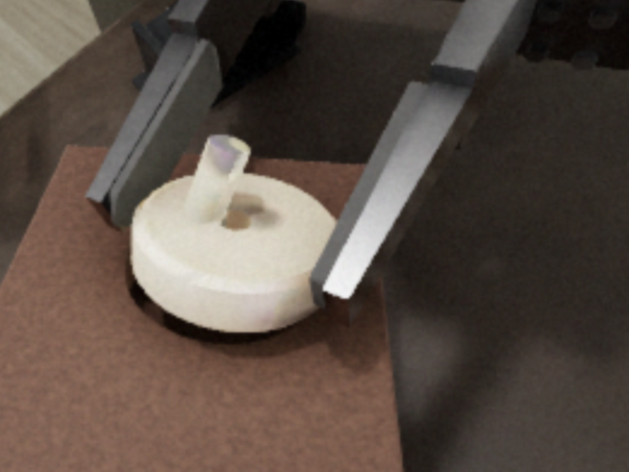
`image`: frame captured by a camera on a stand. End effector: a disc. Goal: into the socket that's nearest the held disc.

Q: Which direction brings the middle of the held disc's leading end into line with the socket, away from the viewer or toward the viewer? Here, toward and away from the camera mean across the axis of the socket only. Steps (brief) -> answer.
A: Leading end at (228, 266), socket at (218, 269)
Gap along the axis ≈ 5.2 mm
Pushed straight in, it lands at (226, 283)
Its miss has a component of 13.5 px toward the viewer
Scale that way ≈ 3.24 px/mm
Offset = 13.5 / 3.24 = 4.2 mm
Answer: away
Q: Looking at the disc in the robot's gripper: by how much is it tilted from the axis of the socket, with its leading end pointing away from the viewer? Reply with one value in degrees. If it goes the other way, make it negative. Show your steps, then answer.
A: If it were straight, the disc would be seen about 45° from end-on
It's seen about 51° from end-on
Its rear end leans 51 - 45 = 6° away from the viewer, so its leading end points toward the viewer
Answer: -6
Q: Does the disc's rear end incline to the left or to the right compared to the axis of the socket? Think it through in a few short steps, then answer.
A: Leading end at (228, 266)
20 mm back along its center line: (238, 187)
If it were straight, that would be at (235, 194)
The difference has a component of 3.2 px to the right
At about 5.39 px/mm, that's 3.2 / 5.39 = 0.6 mm
Its rear end leans asin(0.6 / 20) = 2° that way, so its leading end points to the left
Answer: right
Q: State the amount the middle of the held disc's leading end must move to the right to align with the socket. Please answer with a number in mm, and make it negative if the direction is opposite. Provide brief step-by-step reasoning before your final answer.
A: Leading end at (228, 266), socket at (218, 269)
Gap along the axis ≈ 5.2 mm
Pushed straight in, it lands at (226, 283)
Its miss has a component of 9.6 px to the right
Scale that way ≈ 4.68 px/mm
Offset = 9.6 / 4.68 = 2.1 mm
Answer: -2.1
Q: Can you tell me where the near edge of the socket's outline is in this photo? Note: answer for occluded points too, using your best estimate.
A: (211, 343)
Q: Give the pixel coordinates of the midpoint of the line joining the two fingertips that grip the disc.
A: (210, 252)
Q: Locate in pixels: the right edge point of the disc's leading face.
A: (331, 278)
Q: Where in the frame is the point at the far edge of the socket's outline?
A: (223, 209)
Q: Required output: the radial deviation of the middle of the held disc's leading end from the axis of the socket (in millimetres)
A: 4.7 mm
